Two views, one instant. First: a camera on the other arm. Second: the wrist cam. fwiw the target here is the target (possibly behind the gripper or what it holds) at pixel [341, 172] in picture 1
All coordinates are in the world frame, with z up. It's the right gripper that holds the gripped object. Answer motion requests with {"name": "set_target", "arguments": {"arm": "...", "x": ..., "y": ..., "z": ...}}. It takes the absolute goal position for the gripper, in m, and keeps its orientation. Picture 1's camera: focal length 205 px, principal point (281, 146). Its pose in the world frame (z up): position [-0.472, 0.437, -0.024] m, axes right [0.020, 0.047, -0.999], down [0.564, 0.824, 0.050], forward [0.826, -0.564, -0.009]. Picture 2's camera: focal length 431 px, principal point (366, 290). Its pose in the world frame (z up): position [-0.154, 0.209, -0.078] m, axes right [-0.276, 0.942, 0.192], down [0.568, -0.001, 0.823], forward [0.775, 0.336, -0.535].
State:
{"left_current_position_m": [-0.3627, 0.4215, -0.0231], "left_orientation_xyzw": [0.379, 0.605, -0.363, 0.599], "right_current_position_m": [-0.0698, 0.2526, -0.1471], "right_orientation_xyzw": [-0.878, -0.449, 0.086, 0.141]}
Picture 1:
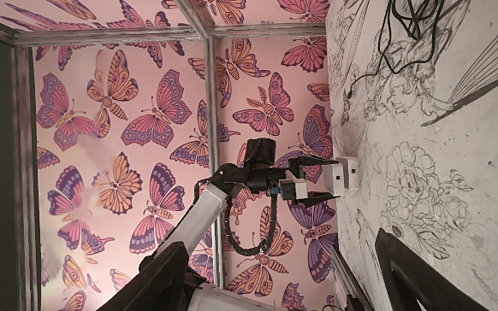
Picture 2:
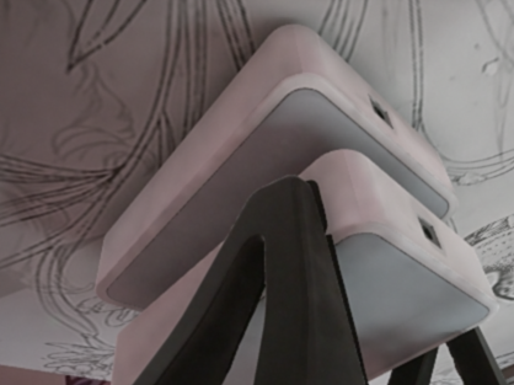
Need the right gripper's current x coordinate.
-0.0698
